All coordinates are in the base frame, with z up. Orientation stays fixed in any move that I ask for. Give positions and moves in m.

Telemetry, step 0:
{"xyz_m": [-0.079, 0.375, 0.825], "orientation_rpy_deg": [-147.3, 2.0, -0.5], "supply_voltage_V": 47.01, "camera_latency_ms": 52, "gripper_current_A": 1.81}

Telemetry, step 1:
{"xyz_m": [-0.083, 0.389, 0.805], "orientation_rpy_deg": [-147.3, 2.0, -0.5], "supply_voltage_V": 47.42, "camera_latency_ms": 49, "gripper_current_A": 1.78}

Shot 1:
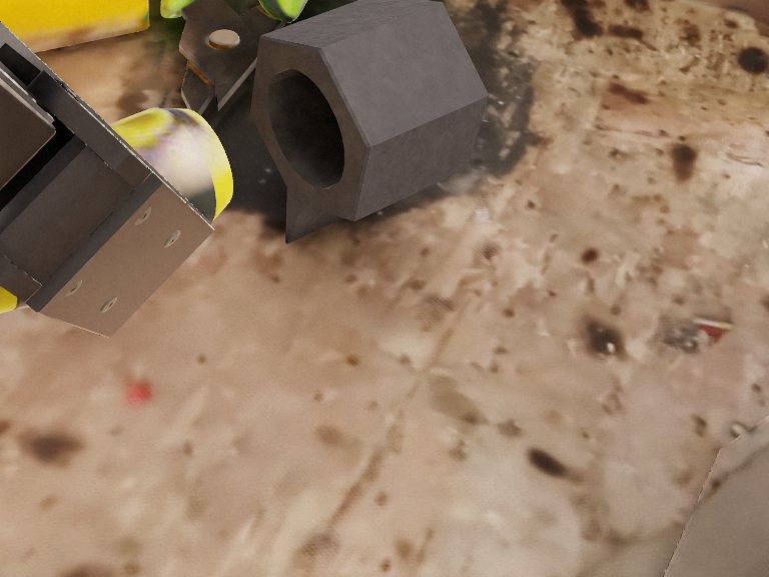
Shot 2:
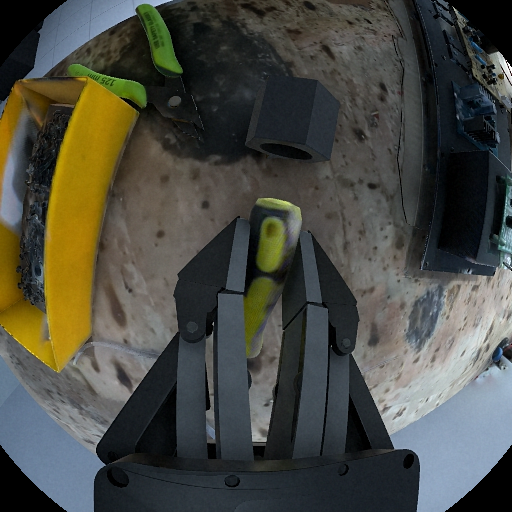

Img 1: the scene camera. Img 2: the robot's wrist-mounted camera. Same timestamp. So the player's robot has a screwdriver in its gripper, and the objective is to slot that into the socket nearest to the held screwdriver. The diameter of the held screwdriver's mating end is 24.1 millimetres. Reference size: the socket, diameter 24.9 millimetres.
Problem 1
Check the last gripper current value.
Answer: 1.78 A
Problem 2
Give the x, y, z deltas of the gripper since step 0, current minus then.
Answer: [-0.004, 0.014, -0.020]
